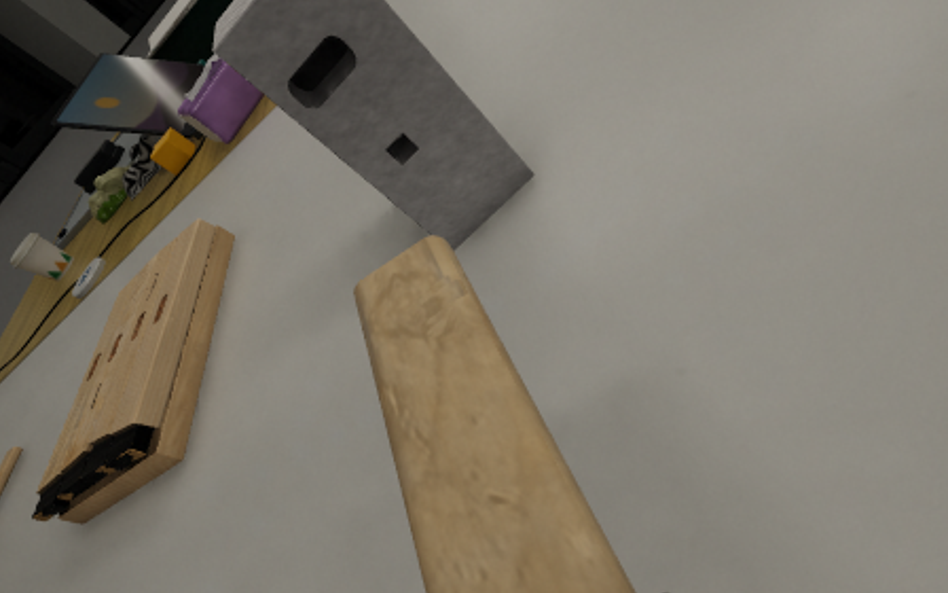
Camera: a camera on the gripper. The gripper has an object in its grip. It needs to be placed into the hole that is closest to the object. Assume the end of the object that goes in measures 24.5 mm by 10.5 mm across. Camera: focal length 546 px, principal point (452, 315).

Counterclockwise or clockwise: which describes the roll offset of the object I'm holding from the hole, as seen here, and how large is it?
Clockwise, 12°.
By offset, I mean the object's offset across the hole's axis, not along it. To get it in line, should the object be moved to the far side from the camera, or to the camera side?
To the camera side, 7 mm.
